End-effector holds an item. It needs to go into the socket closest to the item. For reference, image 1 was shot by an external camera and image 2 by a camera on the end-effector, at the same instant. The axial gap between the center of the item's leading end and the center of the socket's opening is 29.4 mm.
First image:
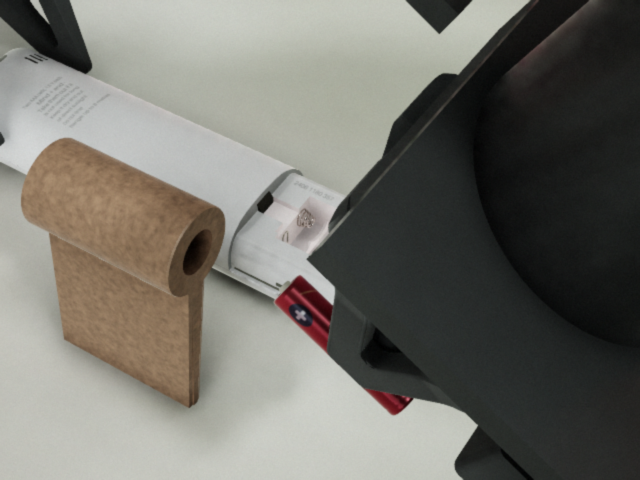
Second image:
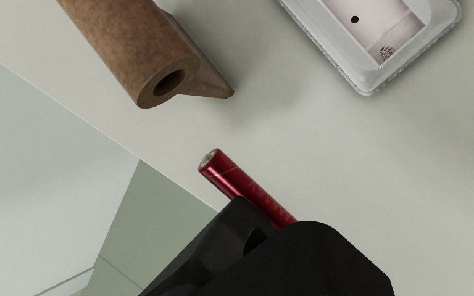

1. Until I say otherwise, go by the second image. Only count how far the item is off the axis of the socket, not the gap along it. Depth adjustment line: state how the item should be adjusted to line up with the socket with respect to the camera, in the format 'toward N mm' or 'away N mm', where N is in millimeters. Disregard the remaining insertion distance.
away 6.1 mm
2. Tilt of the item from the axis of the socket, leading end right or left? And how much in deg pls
9° left
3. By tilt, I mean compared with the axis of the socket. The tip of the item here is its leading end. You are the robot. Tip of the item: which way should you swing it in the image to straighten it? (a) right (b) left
a
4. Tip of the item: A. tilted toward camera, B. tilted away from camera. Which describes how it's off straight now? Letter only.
A
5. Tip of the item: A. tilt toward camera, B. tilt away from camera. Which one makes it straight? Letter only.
B
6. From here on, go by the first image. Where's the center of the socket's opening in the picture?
(197, 252)
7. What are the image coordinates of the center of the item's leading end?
(282, 284)
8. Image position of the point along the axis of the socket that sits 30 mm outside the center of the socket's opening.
(290, 298)
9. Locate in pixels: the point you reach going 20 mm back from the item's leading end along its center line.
(338, 338)
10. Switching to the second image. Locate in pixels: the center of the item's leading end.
(204, 156)
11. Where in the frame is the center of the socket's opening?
(169, 83)
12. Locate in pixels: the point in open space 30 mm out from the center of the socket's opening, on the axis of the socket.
(222, 149)
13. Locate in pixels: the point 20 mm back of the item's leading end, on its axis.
(248, 195)
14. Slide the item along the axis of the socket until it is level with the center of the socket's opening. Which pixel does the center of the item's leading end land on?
(151, 88)
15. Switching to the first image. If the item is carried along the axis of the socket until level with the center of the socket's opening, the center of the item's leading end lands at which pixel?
(189, 239)
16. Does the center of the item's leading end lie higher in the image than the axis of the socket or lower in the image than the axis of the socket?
Higher
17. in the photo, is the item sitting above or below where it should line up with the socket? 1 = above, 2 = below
1
